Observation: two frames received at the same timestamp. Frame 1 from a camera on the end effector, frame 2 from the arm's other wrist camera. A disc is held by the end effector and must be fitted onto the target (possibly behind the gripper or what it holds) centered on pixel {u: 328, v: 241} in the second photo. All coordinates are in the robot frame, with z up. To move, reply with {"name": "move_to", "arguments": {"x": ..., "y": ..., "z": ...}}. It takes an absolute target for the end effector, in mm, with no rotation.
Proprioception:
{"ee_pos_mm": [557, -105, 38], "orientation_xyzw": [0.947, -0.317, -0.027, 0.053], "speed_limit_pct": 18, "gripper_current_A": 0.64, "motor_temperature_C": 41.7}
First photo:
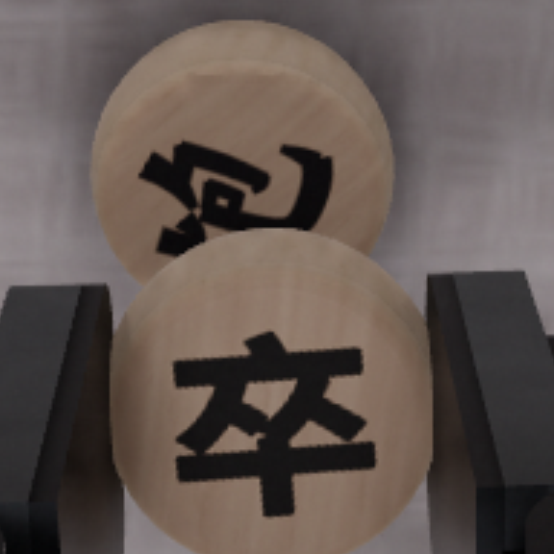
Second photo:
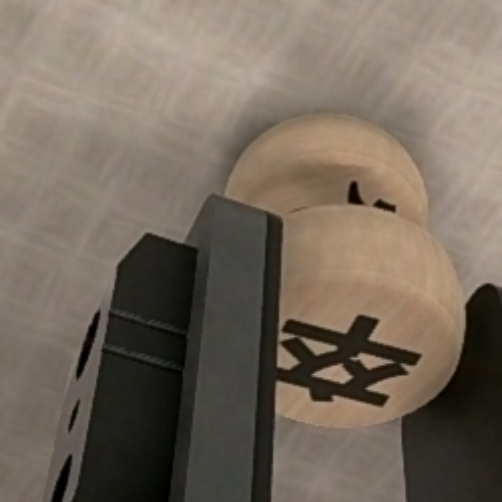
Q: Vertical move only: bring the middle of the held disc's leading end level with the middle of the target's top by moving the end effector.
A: {"name": "move_to", "arguments": {"x": 557, "y": -105, "z": 22}}
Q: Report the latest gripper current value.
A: 0.64 A
